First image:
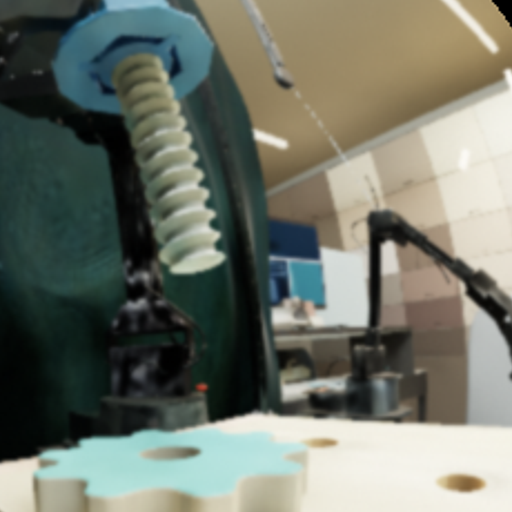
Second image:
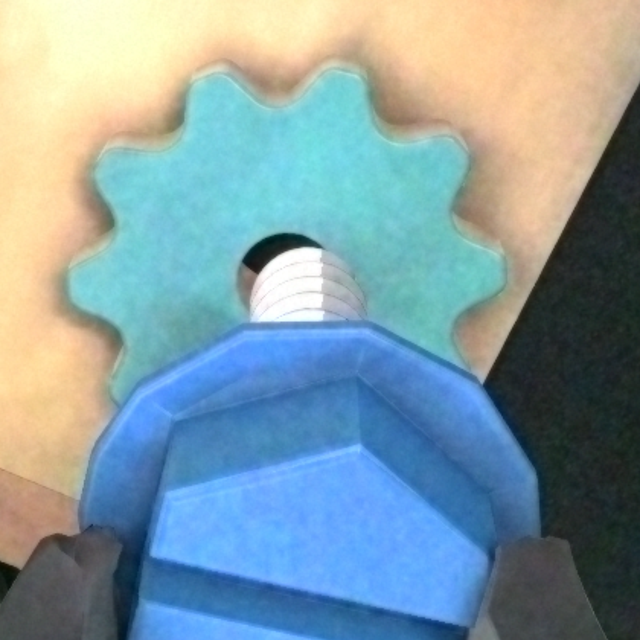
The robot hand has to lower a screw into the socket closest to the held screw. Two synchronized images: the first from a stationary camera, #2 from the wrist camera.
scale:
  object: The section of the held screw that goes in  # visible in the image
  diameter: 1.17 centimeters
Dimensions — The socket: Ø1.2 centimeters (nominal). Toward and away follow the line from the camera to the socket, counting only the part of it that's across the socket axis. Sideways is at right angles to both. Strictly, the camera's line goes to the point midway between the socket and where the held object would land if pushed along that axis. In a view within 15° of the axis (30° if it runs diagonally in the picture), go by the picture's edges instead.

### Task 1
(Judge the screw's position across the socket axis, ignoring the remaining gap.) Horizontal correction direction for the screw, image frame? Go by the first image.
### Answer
left

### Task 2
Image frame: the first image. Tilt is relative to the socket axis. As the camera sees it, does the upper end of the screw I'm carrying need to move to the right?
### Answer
Yes

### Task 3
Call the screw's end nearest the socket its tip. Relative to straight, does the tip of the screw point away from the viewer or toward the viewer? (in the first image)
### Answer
toward

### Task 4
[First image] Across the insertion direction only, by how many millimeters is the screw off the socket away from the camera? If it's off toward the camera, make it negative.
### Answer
-5.4 mm

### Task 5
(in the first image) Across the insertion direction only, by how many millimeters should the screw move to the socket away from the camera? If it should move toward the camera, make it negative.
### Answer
+5.4 mm
